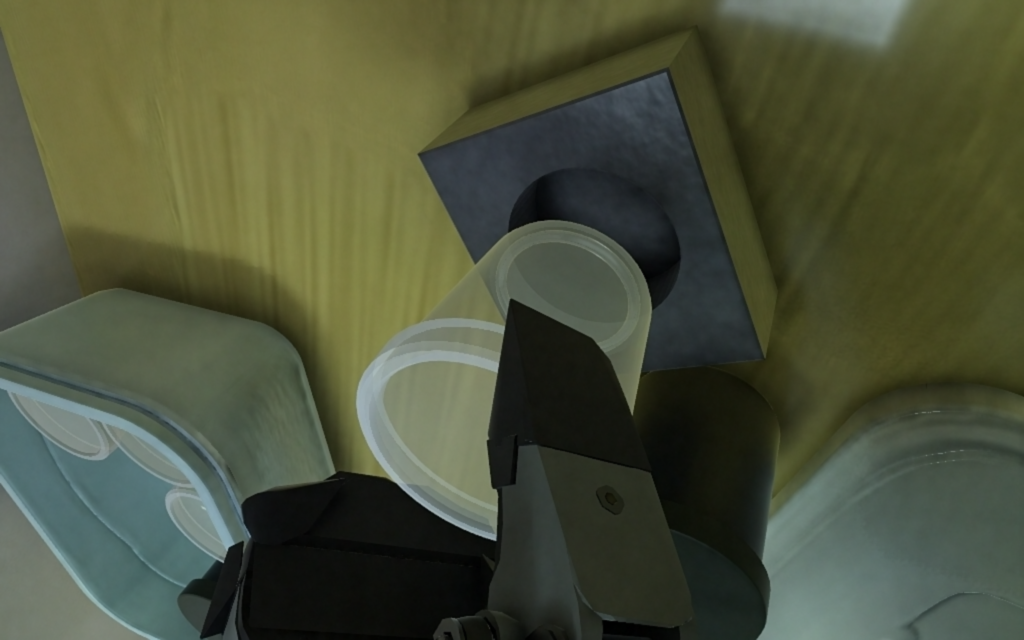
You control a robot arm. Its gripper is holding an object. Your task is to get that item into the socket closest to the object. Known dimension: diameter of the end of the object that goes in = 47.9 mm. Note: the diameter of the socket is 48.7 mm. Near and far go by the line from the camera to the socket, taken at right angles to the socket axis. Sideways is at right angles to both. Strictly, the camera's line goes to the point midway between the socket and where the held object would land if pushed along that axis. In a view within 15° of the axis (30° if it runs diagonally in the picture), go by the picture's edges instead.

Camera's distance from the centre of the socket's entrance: 19.4 cm
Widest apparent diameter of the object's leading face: 169 px
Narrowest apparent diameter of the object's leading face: 130 px
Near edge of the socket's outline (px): (630, 180)
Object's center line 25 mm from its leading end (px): (535, 353)
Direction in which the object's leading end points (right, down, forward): [0.35, -0.60, 0.72]
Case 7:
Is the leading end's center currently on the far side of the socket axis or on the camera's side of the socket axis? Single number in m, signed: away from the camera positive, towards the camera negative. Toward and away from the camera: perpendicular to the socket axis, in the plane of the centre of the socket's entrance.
0.002
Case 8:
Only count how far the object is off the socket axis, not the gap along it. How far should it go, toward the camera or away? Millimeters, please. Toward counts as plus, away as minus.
+2 mm
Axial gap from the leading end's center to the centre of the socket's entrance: 0.018 m
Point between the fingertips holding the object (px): (458, 399)
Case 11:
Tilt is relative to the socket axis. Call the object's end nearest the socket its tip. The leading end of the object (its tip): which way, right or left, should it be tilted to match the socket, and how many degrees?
Right, 2°
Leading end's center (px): (567, 292)
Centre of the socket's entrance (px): (590, 250)
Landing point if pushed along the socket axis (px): (588, 256)
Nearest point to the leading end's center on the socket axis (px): (570, 285)
